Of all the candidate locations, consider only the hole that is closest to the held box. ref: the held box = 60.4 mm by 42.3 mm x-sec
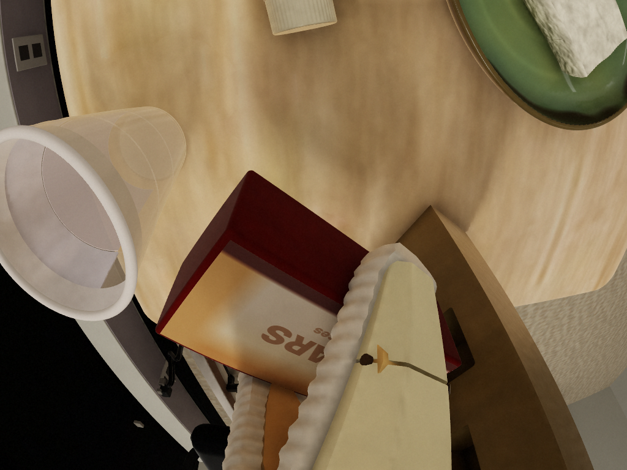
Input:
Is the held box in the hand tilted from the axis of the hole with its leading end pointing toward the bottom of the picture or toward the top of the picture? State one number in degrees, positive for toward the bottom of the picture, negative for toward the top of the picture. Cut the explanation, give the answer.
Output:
3

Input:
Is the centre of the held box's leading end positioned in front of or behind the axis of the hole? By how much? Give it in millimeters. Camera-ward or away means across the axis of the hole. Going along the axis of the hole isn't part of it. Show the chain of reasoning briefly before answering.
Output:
Leading end at (405, 360), hole at (424, 362)
Gap along the axis ≈ 23.7 mm
Pushed straight in, it lands at (432, 370)
Its miss has a component of 10.2 px toward the viewer
Scale that way ≈ 1.2 px/mm
Offset = 10.2 / 1.2 = 8.5 mm
Answer: 8.5 mm in front

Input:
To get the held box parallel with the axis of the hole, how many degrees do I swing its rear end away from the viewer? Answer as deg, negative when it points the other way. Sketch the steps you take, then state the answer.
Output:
If it were straight, the held box would be seen about 47° from end-on
It's seen about 42° from end-on
Its rear end leans 47 - 42 = 5° toward the viewer, so its leading end points away from the viewer
Answer: 5

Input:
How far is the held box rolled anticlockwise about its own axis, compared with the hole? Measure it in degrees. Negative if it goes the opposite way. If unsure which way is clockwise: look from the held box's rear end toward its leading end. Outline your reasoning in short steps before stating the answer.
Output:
Across its leading end, its midline runs from (364, 384) to (450, 330)
Matched to the hole, that would run from (364, 384) to (450, 329)
So it's rolled about 1° clockwise
Answer: -1

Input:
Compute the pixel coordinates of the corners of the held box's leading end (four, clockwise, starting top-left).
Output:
(360, 354), (438, 300), (463, 365), (368, 416)

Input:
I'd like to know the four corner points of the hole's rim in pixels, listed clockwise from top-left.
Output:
(384, 360), (451, 306), (475, 364), (394, 415)

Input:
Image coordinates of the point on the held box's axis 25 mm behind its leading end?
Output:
(374, 345)

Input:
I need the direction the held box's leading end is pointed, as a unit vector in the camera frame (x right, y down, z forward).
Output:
[0.77, 0.51, 0.38]

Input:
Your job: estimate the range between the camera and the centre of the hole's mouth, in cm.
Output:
20.0 cm

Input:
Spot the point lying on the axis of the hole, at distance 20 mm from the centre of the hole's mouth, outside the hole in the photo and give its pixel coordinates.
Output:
(401, 354)
